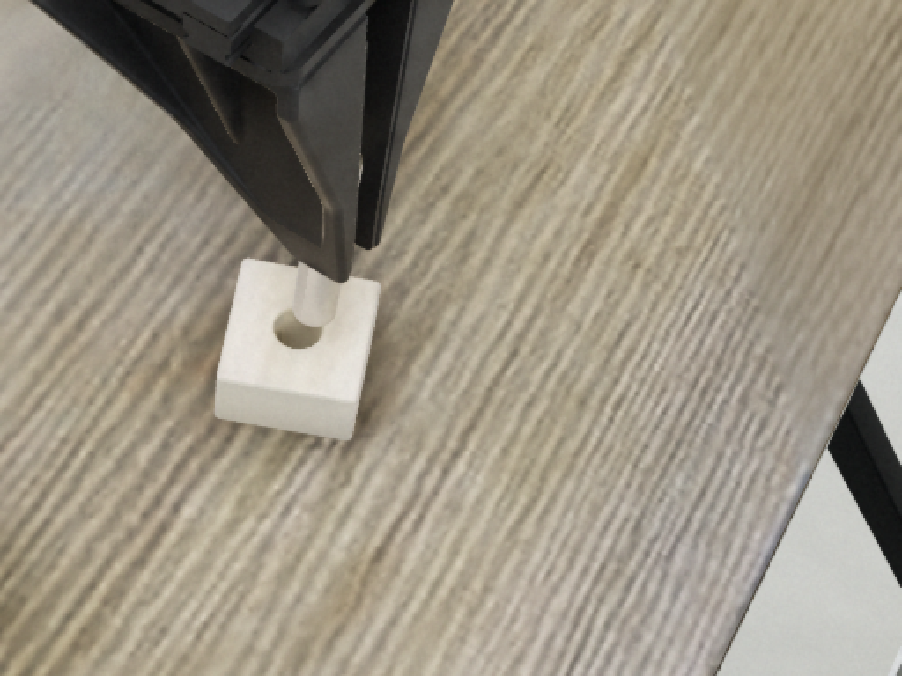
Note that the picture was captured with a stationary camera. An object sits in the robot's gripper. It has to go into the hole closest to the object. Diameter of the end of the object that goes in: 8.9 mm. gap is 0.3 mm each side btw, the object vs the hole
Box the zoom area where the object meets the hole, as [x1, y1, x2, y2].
[260, 240, 440, 420]
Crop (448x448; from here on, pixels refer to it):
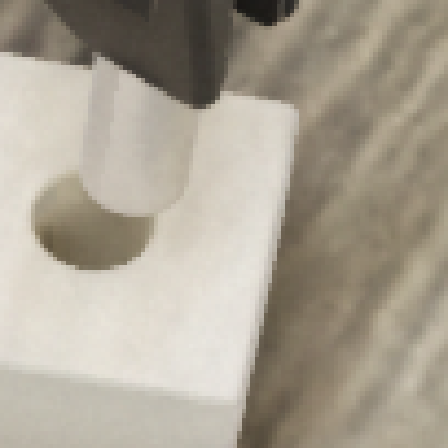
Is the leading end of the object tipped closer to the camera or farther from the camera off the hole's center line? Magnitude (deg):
Farther, 0.6°
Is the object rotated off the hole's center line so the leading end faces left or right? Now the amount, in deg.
Left, 0.8°
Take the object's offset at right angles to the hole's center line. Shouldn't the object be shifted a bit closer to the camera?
No
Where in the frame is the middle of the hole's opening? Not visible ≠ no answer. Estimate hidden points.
(93, 216)
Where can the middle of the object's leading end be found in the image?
(134, 174)
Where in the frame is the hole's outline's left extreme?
(32, 209)
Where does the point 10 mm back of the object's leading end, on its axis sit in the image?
(144, 103)
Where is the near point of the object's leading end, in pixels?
(129, 220)
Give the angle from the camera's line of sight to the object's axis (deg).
34.3°
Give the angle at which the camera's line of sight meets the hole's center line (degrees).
34.4°
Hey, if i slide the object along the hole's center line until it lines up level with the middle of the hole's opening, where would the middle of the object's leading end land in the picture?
(127, 230)
